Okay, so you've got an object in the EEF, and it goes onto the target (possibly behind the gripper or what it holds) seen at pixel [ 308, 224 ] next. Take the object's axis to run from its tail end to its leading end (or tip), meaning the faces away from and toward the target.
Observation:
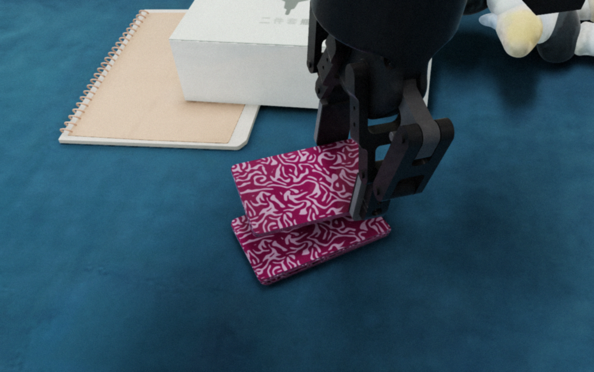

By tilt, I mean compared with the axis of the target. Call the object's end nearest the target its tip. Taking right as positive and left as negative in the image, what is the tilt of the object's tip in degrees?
-7.3°
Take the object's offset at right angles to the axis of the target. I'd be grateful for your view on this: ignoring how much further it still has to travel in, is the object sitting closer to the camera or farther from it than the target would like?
farther
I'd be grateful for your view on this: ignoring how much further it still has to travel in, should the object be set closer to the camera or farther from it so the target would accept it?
closer
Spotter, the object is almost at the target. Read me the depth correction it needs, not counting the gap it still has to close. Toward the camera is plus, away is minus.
+15 mm
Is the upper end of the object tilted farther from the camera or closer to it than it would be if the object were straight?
closer
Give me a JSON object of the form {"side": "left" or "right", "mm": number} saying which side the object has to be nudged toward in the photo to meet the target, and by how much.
{"side": "left", "mm": 3}
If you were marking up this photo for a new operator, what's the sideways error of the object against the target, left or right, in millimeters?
Right, 3 mm
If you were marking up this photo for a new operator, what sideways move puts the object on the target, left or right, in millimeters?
Left, 3 mm
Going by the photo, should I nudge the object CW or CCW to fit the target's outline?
Nudge it 5.0° CCW.
